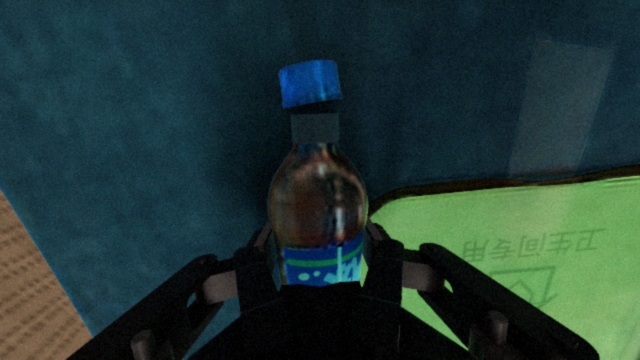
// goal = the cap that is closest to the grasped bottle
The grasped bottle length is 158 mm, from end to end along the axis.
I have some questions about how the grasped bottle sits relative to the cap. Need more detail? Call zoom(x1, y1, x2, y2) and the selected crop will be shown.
zoom(230, 70, 440, 280)
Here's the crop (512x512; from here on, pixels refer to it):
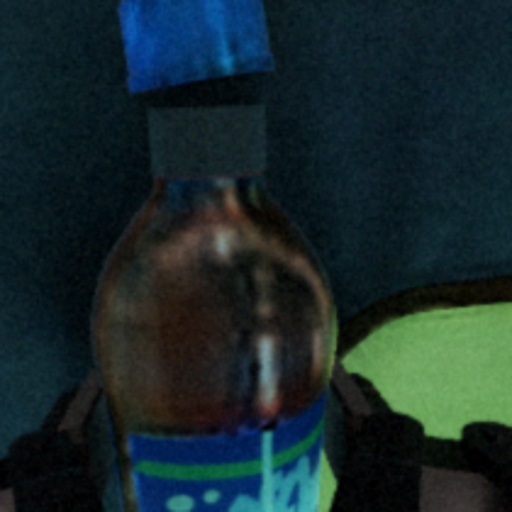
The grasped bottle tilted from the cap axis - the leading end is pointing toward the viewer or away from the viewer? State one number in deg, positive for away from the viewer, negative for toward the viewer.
+1.3
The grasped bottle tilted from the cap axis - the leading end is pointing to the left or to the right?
right
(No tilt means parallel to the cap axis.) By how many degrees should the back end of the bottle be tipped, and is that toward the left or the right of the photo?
7.4°, toward the right.
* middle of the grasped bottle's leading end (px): (206, 106)
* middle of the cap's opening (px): (202, 81)
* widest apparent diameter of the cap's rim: 126 px
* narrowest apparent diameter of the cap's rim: 3 px
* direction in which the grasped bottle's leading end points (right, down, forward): [-0.03, -0.95, -0.30]
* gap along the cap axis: 5.3 mm
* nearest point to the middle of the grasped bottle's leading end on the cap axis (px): (206, 106)
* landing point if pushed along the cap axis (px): (202, 81)
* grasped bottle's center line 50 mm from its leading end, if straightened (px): (240, 313)
